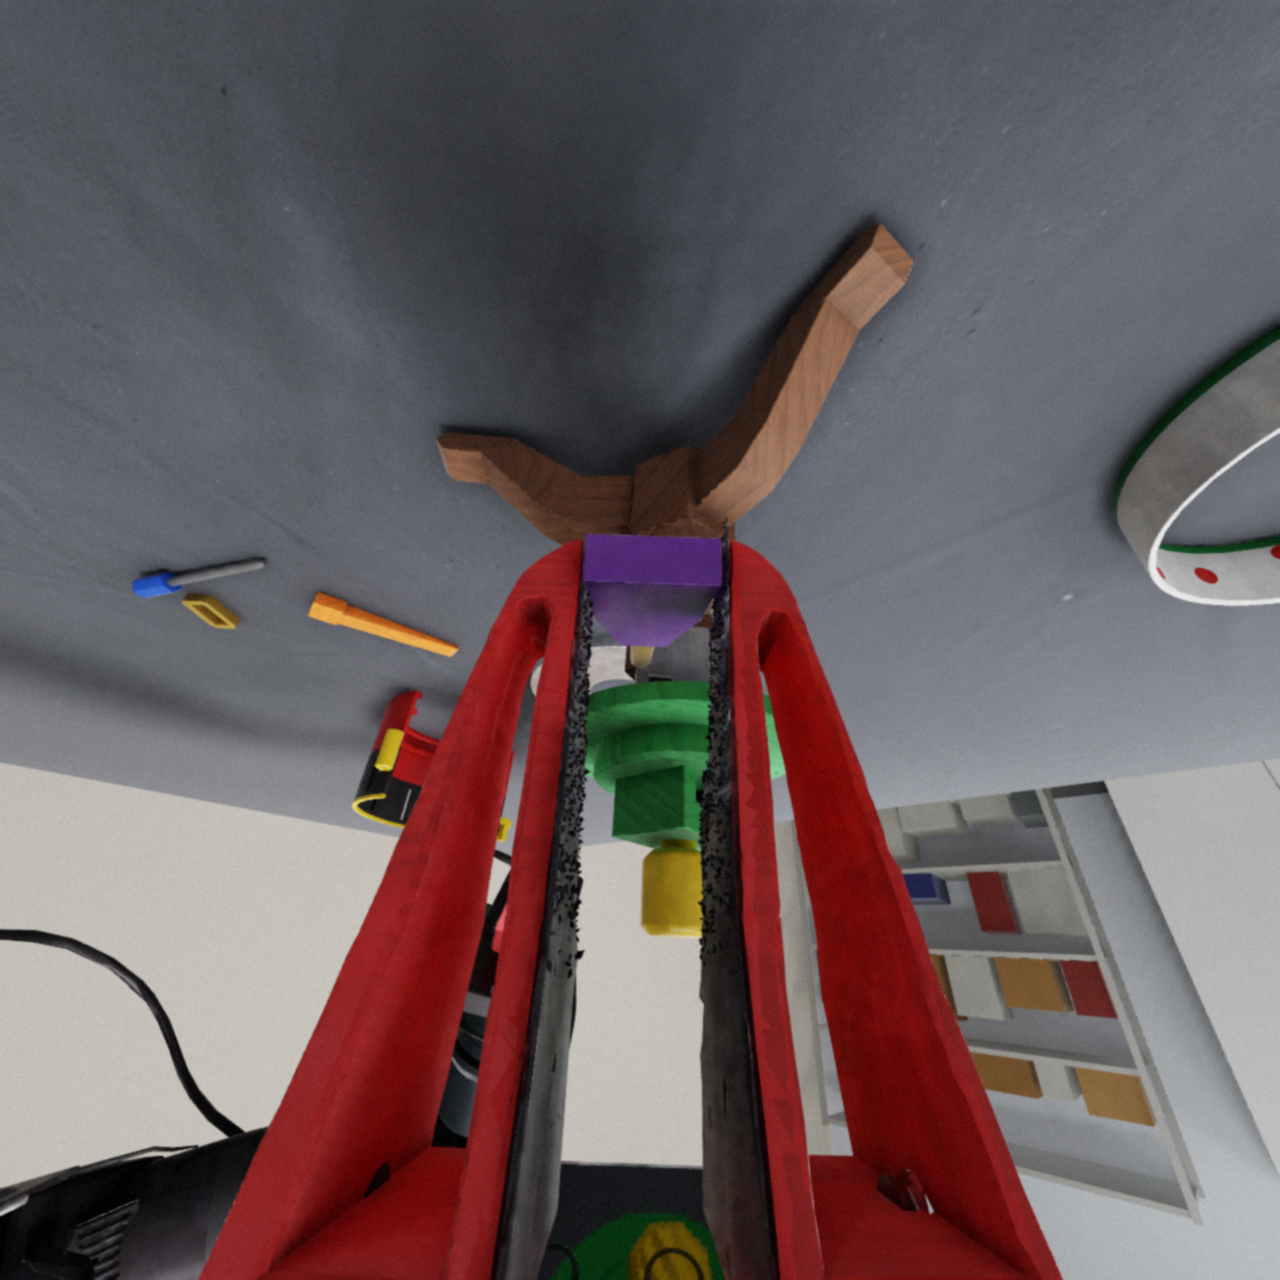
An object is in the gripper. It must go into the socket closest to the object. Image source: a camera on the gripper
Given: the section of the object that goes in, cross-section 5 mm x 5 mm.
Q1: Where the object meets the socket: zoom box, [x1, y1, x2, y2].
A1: [510, 510, 730, 730]
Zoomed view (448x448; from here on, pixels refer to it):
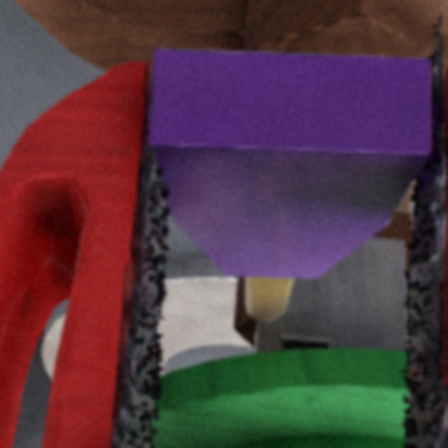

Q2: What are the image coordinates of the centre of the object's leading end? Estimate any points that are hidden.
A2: (265, 302)

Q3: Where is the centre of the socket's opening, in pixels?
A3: (305, 358)

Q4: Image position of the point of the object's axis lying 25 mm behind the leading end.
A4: (270, 265)

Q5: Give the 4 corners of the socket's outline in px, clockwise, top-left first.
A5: (284, 337), (329, 340), (328, 381), (282, 377)

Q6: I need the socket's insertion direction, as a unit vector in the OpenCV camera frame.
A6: [-0.07, 0.53, 0.85]

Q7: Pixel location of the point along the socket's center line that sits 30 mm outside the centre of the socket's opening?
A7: (336, 229)

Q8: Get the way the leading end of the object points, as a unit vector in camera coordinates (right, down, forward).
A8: [-0.02, 0.19, 0.98]

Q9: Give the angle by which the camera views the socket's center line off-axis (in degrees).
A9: 27.4

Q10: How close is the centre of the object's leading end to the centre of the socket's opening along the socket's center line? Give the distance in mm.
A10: 4 mm

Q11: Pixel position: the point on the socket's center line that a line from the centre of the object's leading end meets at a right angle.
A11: (309, 343)

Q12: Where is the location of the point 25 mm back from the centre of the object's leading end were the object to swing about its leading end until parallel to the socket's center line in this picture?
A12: (281, 186)

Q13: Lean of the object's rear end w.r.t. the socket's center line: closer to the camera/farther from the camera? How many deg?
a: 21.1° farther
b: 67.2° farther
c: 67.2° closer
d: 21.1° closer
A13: d

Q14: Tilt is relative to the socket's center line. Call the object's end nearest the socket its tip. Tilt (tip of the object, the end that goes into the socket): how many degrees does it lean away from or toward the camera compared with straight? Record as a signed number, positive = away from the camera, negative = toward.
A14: 21.1°

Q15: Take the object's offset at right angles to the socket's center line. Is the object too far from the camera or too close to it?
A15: Too far from the camera, by 5 mm.

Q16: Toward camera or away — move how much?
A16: 5 mm toward the camera.

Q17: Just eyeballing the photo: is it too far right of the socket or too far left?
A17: It's too far left.

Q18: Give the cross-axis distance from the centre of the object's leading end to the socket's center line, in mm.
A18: 8
